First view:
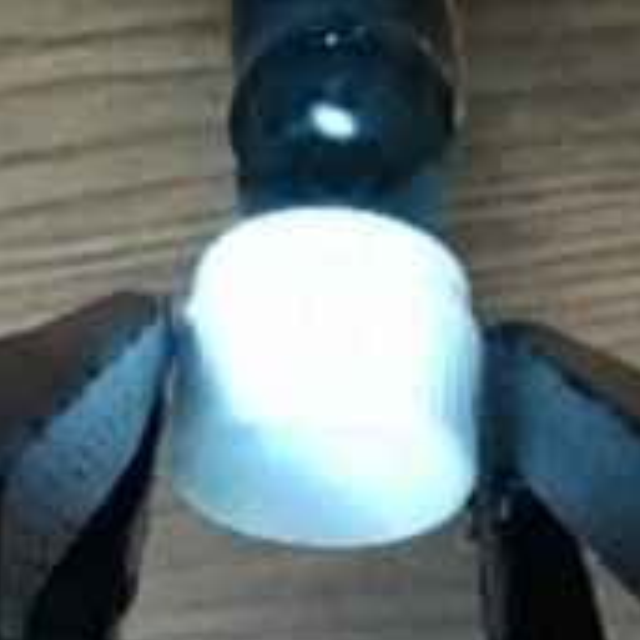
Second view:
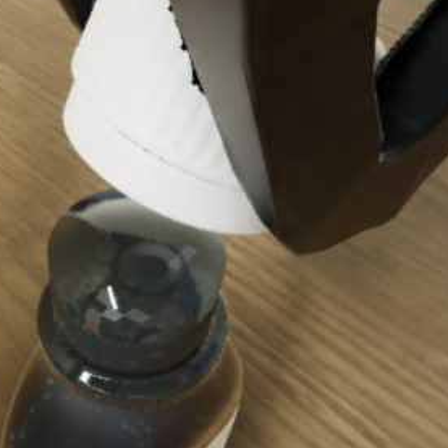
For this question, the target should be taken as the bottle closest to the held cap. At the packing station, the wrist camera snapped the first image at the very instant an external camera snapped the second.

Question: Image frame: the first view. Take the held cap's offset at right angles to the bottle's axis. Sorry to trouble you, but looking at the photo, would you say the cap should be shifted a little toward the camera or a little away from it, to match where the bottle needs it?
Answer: toward
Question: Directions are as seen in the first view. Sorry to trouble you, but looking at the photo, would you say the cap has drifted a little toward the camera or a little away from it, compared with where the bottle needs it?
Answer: away
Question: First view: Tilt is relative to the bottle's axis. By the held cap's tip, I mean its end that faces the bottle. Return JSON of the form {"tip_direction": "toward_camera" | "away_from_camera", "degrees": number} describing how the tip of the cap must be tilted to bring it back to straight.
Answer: {"tip_direction": "away_from_camera", "degrees": 23}
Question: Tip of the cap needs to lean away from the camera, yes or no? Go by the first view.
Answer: Yes
